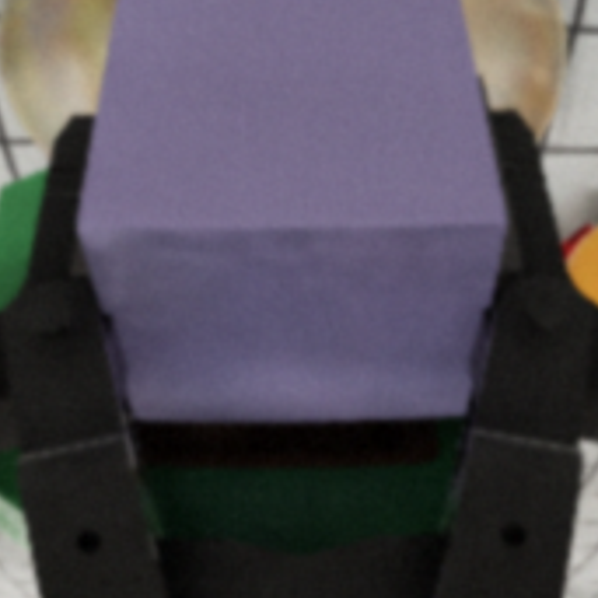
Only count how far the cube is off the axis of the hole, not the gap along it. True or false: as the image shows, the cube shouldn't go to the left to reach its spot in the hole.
False
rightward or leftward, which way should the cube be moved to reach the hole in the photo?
leftward
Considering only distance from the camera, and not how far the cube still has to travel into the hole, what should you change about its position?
Move it closer to the camera
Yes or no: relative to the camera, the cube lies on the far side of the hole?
Yes
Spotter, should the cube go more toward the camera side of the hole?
Yes
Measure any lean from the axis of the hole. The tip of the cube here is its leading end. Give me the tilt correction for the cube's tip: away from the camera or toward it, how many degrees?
Away from the camera, 2°
